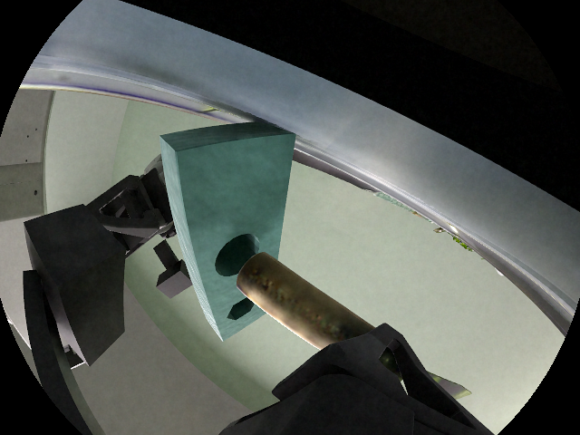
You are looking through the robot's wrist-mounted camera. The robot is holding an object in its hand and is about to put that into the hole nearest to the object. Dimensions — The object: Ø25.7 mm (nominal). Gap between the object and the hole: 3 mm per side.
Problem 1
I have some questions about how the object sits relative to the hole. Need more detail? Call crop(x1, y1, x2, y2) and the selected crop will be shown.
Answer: crop(180, 170, 430, 420)
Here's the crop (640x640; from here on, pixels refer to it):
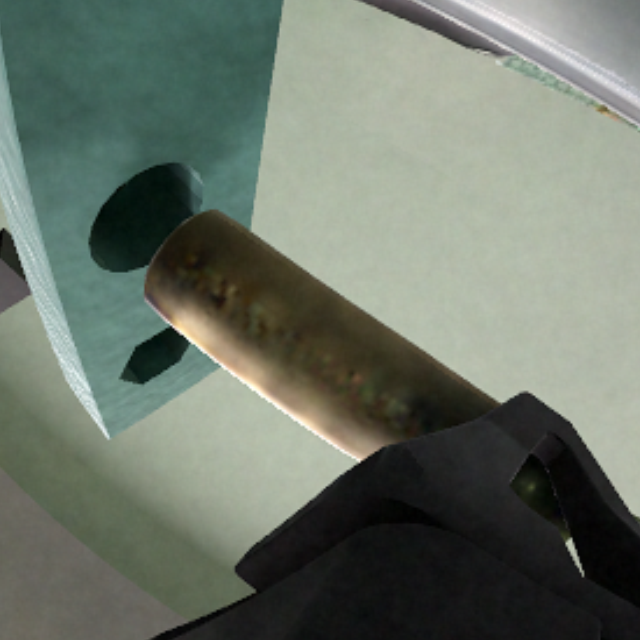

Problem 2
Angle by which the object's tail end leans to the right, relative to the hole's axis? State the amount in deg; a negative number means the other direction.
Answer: 7.8

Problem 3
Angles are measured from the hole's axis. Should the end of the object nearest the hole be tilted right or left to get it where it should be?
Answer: right

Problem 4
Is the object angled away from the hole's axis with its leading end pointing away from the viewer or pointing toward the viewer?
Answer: toward

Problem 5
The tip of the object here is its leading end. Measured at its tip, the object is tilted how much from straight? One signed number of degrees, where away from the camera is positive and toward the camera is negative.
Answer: -13.1°

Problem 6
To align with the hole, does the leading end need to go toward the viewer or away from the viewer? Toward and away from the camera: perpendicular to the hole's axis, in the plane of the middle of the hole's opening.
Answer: away

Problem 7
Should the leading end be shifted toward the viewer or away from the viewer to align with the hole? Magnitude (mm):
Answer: away, 3 mm
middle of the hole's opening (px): x=148, y=220
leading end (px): x=176, y=251
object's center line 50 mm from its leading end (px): x=373, y=393
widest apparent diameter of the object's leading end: 109 px
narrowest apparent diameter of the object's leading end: 34 px
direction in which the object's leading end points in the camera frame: [-0.80, -0.52, 0.29]
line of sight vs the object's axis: 72.2 degrees
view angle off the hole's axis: 54.5 degrees
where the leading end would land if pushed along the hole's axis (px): x=143, y=214
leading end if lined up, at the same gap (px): x=182, y=256
